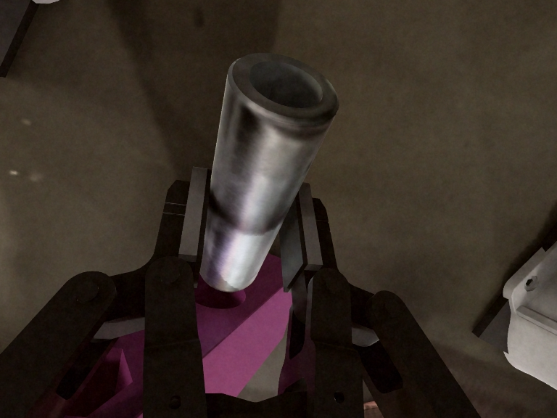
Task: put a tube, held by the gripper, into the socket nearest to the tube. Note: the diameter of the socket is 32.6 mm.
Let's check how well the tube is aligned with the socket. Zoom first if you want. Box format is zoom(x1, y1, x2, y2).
zoom(0, 78, 340, 418)
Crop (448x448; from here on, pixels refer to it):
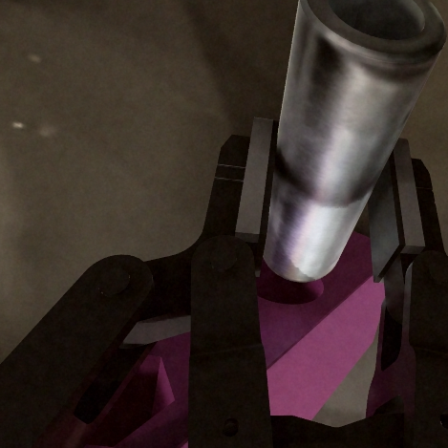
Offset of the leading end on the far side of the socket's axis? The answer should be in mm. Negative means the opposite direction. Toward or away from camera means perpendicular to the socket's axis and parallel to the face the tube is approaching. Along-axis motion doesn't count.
-6.3
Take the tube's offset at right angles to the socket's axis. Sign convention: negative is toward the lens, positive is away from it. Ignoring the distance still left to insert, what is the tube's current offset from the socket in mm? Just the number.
-6.3
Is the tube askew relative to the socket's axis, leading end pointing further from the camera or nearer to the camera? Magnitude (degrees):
37° further
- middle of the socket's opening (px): (283, 280)
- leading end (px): (301, 245)
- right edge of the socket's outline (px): (323, 288)
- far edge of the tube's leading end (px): (309, 212)
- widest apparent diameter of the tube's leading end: 80 px
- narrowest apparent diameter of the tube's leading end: 71 px
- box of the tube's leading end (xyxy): [260, 211, 340, 283]
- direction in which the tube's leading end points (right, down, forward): [-0.26, 0.59, 0.76]
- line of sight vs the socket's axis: 61°
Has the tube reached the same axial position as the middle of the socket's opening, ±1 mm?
no
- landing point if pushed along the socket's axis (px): (290, 290)
